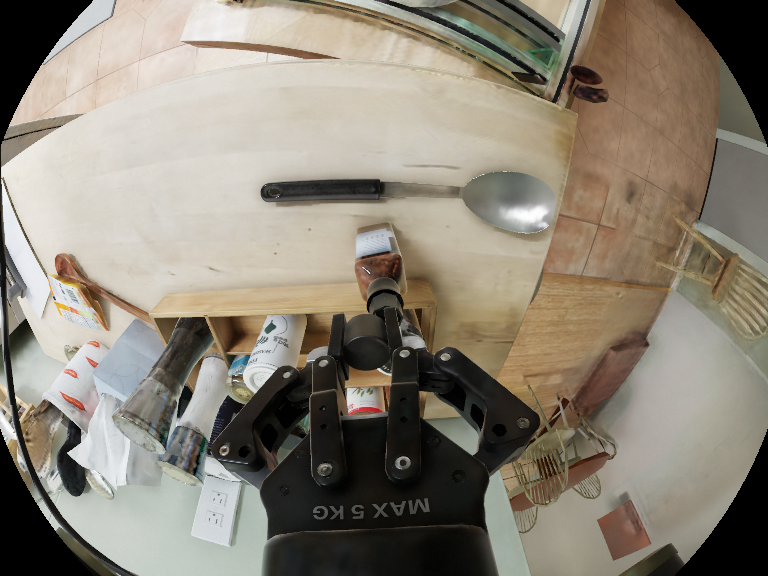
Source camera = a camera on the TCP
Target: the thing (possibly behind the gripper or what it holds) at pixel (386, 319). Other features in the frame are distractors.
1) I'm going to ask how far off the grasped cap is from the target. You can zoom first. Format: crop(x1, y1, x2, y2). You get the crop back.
crop(310, 250, 430, 370)
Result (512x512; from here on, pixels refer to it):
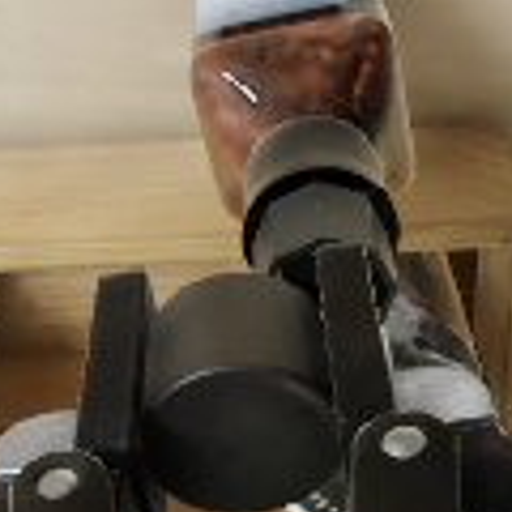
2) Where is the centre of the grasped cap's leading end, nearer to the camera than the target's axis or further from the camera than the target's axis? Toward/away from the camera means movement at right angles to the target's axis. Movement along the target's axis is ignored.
nearer
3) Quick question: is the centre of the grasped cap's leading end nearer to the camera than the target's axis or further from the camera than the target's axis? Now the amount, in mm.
nearer, 3 mm
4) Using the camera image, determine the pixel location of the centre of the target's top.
[327, 295]
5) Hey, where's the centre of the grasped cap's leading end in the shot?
[239, 347]
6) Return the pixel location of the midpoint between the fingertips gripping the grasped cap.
[239, 312]
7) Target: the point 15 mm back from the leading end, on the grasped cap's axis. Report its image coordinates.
[242, 419]
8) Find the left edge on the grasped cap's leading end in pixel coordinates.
[147, 354]
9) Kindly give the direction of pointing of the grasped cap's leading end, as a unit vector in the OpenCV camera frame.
[-0.08, -0.50, 0.86]
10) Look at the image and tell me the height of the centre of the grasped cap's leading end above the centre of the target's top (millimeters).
14 mm
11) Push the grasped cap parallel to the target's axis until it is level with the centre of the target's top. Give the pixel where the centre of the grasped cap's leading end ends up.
[237, 288]
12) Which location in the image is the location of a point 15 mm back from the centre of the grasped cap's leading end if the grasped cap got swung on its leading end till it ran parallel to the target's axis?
[242, 419]
